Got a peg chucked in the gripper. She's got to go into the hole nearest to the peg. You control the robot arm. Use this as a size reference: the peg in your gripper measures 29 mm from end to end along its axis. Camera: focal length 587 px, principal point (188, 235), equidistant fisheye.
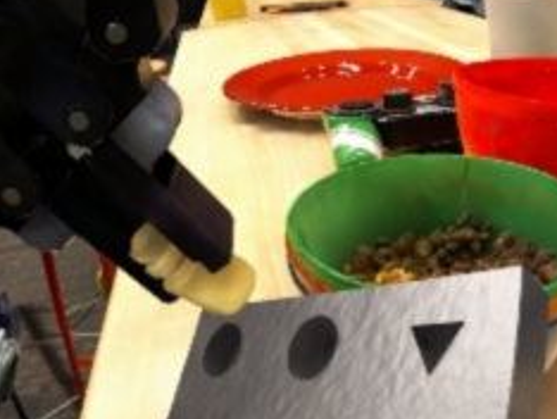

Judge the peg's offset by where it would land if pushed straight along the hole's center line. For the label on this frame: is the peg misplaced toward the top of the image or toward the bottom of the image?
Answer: Top
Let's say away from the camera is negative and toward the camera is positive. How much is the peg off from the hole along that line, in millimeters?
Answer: -8.1 mm
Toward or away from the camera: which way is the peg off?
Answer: Away from the camera
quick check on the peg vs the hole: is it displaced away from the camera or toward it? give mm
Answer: away from the camera, 8.1 mm
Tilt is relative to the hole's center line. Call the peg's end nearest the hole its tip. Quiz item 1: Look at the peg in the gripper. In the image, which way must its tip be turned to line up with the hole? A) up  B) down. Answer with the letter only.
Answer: B
